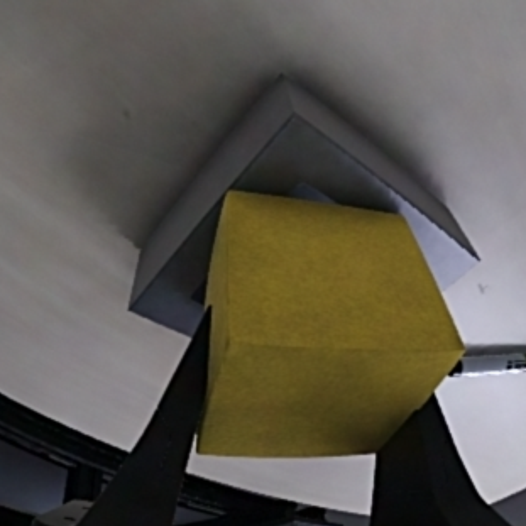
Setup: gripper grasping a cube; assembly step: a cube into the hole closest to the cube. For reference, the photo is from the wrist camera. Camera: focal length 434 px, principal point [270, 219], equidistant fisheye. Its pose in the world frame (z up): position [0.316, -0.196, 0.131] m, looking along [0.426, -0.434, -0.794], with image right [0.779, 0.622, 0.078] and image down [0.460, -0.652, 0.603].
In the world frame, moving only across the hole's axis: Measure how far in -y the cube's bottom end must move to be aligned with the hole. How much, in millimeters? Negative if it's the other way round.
3
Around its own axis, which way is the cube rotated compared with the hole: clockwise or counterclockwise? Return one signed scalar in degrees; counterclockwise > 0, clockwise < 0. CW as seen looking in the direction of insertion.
26
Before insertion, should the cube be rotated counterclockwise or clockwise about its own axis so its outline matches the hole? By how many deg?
clockwise, 26°
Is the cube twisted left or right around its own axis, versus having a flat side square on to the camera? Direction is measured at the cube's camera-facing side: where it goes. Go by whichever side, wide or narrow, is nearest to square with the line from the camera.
right
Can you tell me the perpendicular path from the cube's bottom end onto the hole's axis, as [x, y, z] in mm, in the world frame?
[9.1, -3.1, 0.0]
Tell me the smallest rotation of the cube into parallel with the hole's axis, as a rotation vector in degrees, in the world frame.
[0, 1, 0]
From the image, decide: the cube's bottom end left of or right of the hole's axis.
left
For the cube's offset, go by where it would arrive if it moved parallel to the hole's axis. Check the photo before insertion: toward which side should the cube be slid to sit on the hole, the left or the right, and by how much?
The right, 4 mm
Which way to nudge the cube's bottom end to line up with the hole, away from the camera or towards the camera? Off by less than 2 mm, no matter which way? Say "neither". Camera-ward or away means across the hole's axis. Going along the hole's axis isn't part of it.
away
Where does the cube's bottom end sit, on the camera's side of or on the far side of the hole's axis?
camera's side
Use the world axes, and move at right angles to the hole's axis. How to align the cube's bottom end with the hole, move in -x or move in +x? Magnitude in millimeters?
+x, 9 mm
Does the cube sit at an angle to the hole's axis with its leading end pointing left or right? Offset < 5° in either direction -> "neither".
neither
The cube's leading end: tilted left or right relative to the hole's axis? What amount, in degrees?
right, 1°
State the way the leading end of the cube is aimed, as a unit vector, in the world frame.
[0.01, 0.01, -1.00]
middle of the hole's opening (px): [309, 283]
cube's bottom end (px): [297, 269]
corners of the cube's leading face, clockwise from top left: [223, 186], [406, 214], [349, 328], [201, 315]
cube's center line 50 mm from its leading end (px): [315, 390]
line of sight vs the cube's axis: 44°
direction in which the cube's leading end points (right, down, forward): [-0.06, -0.60, 0.80]
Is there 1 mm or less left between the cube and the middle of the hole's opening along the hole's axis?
yes
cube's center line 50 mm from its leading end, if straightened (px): [318, 390]
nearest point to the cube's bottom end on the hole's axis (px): [309, 284]
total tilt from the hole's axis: 1°
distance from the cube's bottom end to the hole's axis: 10 mm
